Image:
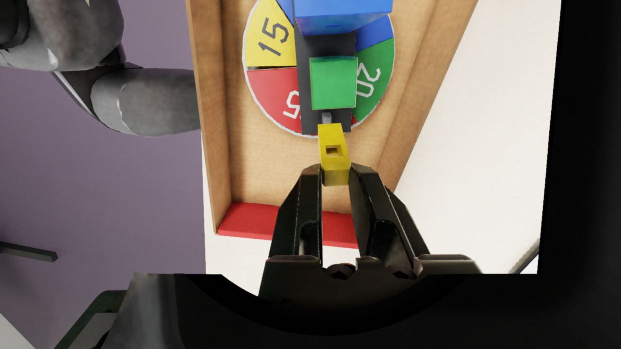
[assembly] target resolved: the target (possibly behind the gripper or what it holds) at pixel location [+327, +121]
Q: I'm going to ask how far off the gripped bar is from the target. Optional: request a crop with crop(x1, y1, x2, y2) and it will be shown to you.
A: crop(280, 90, 380, 190)
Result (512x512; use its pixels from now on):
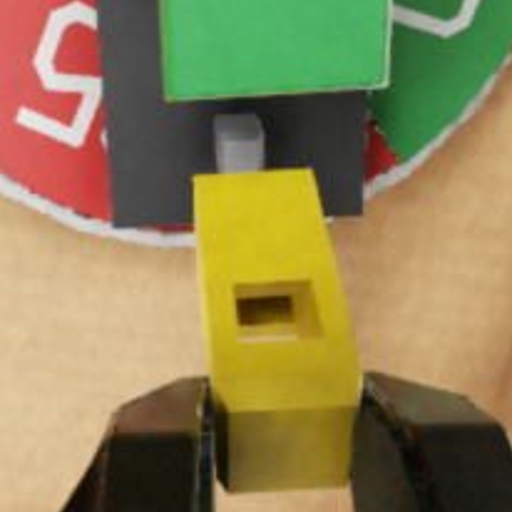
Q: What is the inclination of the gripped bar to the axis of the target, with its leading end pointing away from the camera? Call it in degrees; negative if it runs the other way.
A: -15
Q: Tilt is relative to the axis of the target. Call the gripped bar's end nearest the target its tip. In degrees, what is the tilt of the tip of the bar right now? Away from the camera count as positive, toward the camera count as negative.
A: -15°
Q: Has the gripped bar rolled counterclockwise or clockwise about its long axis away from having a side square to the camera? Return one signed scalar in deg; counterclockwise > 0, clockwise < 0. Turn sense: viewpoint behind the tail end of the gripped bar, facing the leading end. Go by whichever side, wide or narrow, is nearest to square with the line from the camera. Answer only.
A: -8
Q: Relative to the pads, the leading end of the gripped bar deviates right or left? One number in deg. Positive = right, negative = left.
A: -3
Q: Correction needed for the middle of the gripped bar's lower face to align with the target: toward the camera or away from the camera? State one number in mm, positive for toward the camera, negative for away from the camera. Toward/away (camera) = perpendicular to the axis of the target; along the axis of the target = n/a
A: 0
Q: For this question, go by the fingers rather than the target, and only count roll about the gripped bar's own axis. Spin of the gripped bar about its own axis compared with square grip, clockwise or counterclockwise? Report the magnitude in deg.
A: 0 degrees
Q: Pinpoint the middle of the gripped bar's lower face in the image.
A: [251, 220]
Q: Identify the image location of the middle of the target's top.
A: [242, 158]
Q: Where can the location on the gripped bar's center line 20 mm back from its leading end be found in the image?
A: [269, 326]
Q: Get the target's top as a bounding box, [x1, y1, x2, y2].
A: [221, 136, 262, 179]
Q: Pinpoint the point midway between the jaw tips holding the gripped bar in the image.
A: [276, 393]
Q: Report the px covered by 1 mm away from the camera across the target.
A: 6.9
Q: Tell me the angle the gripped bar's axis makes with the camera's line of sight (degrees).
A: 35
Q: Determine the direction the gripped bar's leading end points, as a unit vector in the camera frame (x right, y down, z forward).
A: [-0.03, -0.72, 0.70]
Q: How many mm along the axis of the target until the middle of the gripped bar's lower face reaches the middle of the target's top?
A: 25 mm
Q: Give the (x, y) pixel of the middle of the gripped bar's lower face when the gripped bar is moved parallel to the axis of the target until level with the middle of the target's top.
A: [237, 160]
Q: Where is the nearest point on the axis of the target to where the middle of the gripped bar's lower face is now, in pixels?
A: [258, 218]
